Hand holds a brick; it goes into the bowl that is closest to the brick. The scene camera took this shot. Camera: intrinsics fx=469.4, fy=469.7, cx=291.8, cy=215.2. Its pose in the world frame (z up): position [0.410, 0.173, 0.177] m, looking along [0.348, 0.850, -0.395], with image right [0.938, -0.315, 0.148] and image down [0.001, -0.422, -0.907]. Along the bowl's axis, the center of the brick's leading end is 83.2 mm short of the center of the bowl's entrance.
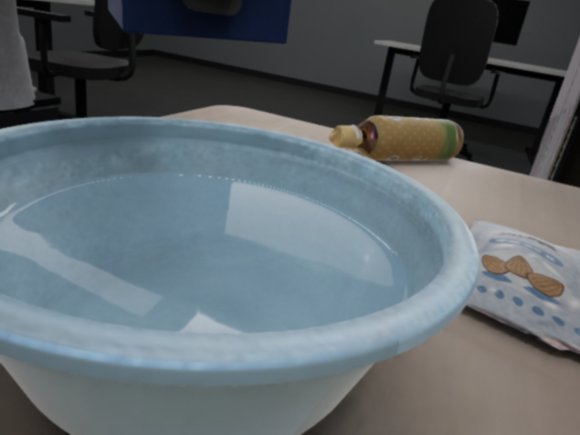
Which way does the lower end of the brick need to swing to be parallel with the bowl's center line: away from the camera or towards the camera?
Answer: towards
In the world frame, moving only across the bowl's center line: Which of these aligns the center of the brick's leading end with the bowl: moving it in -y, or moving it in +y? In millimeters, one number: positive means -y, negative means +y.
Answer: +12.6
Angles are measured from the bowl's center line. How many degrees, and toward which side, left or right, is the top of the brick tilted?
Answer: 2 degrees, left
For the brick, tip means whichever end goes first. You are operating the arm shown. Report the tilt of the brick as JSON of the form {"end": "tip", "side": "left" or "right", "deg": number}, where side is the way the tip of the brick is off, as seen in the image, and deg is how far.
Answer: {"end": "tip", "side": "right", "deg": 2}
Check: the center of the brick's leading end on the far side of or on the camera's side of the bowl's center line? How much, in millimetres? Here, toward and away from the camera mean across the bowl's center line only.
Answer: far side, 10.4 mm
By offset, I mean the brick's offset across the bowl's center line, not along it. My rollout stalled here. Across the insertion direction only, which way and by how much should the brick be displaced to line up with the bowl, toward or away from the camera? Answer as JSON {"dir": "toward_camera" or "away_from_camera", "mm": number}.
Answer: {"dir": "toward_camera", "mm": 10.4}
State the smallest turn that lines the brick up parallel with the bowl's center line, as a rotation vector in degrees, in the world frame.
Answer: [-3, 2, 0]
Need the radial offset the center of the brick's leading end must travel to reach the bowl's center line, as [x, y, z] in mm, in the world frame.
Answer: [12.0, -12.6, 0.0]
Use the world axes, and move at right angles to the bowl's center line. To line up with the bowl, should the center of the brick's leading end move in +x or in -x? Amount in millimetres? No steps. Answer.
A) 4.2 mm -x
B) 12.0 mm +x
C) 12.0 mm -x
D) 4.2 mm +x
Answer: B
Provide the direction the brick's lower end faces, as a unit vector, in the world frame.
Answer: [0.04, 0.06, -1.00]
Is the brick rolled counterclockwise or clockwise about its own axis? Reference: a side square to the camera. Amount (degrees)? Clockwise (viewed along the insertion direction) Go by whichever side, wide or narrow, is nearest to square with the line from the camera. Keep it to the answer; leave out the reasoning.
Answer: counterclockwise, 13°
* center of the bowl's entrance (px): [209, 206]
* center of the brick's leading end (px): [192, 26]
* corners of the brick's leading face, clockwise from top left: [107, 11], [240, 22], [287, 44], [123, 32]
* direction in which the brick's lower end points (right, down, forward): [-0.13, 0.88, 0.46]
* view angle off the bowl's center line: 67°
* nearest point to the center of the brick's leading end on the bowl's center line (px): [224, 32]
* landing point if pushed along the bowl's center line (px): [182, 196]
